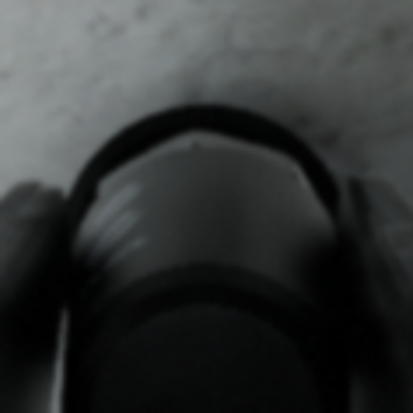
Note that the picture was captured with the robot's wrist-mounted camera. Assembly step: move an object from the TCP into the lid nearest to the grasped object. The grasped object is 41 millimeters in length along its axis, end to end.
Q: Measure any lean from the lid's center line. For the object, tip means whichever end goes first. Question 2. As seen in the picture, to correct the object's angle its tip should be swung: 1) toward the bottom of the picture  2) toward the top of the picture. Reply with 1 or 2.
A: 1
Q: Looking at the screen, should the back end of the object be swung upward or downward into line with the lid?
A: upward
